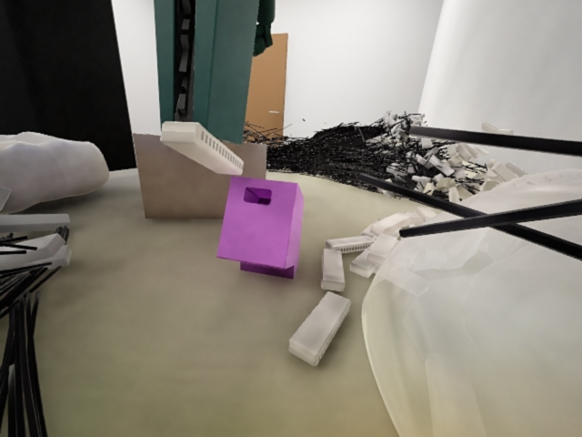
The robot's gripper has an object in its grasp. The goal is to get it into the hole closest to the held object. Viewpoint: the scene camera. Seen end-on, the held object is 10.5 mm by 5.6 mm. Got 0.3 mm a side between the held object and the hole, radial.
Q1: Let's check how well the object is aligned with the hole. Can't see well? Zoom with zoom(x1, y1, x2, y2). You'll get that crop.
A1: zoom(170, 110, 300, 240)
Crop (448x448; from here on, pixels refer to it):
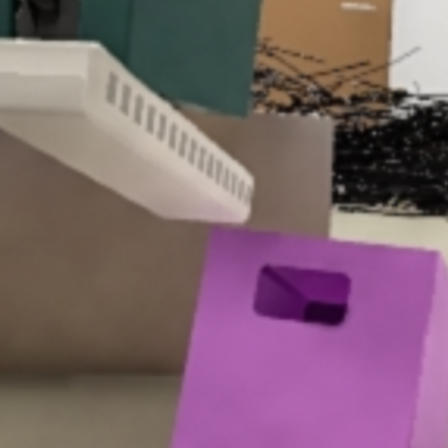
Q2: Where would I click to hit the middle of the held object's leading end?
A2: (208, 196)
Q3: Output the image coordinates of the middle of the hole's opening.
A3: (301, 294)
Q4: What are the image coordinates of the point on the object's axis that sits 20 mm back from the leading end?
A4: (116, 133)
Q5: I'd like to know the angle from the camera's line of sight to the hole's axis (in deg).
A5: 20.9
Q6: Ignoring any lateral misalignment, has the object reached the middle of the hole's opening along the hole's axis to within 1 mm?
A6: No
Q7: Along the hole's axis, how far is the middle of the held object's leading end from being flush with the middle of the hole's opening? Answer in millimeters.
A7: 7.7 mm
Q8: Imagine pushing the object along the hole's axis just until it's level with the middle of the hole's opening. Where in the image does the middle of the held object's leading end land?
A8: (233, 219)
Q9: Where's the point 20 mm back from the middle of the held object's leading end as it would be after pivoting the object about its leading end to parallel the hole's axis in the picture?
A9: (117, 116)
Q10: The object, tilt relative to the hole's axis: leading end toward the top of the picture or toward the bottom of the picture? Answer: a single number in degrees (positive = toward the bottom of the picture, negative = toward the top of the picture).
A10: -4.2
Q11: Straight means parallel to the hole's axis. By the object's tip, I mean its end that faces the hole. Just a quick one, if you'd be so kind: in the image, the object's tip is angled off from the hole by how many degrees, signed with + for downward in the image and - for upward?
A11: -4.2°
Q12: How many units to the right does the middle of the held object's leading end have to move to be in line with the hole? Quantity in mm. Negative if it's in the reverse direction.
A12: 8.5
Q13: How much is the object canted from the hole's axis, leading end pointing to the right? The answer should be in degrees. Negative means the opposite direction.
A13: 0.1
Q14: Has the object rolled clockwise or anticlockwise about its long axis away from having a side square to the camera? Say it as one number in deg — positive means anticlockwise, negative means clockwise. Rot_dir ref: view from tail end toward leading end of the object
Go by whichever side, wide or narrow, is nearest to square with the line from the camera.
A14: 28.7
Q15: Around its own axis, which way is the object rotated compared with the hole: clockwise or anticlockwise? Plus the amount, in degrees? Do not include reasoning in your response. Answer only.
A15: 1.8° anticlockwise
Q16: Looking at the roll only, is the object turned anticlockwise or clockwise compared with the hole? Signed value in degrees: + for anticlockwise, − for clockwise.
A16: 1.8
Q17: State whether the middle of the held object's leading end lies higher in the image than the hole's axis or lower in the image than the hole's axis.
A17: Higher
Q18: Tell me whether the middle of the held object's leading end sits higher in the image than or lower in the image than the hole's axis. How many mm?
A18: 9.4 mm higher
